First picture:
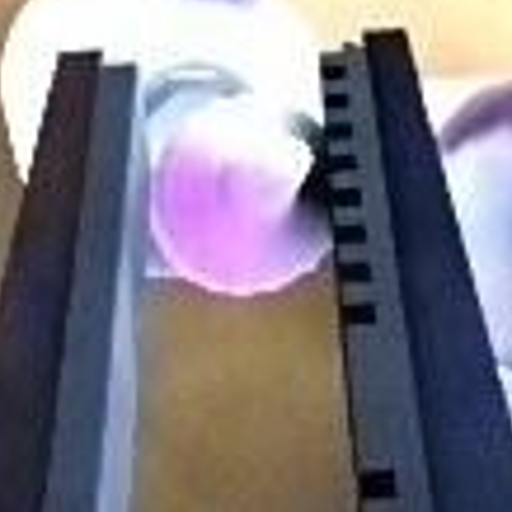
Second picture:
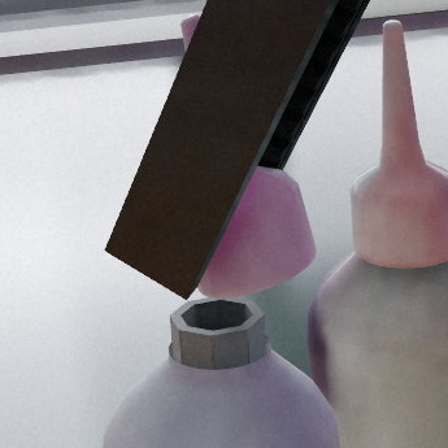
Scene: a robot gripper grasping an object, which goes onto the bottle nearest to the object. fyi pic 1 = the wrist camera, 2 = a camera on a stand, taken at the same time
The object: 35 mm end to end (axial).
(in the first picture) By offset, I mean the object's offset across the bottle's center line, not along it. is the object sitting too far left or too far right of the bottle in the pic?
too far right
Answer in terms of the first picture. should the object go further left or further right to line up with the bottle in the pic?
further left
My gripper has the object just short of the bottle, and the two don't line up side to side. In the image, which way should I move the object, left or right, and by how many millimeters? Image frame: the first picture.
Left, 3.6 mm
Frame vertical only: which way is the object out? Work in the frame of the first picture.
Toward the bottom
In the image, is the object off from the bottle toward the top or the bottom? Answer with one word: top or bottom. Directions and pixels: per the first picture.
bottom
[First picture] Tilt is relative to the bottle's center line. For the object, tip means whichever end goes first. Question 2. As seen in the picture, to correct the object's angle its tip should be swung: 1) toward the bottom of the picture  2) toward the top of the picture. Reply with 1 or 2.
2
